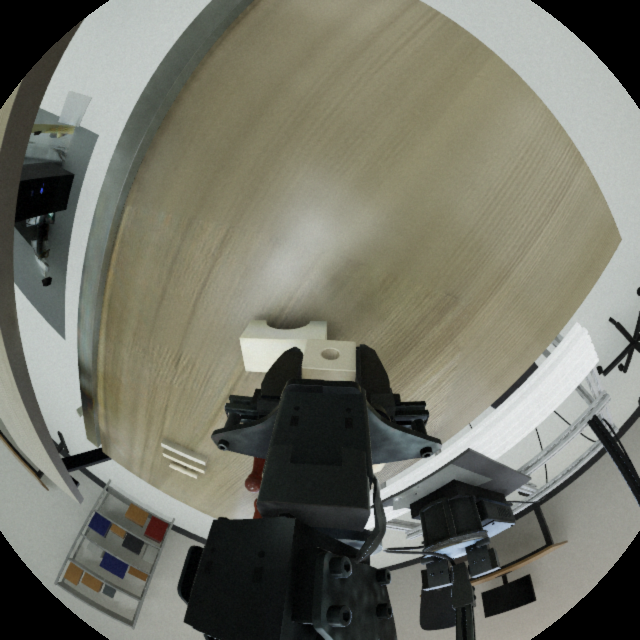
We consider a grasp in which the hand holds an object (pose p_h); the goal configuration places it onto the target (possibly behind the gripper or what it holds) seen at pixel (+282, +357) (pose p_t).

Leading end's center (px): (330, 357)
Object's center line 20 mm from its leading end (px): (328, 378)
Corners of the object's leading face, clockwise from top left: (306, 337), (356, 340), (351, 375), (306, 372)
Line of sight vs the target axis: 36°
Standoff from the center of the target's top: 11.2 mm
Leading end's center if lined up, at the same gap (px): (279, 366)
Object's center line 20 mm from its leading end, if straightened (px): (328, 376)
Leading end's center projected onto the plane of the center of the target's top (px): (330, 348)
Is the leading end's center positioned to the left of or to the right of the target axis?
Right
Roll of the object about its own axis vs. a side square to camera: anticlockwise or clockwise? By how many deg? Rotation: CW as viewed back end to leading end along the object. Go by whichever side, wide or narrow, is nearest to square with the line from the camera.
0°
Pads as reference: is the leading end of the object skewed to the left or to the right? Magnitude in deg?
0°
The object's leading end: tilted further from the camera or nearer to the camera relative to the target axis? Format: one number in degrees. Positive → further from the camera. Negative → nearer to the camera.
-3
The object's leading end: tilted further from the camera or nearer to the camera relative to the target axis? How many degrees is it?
Nearer, 3°
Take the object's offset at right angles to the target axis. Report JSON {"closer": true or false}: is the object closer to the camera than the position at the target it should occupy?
{"closer": true}
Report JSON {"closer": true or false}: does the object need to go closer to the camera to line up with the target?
{"closer": false}
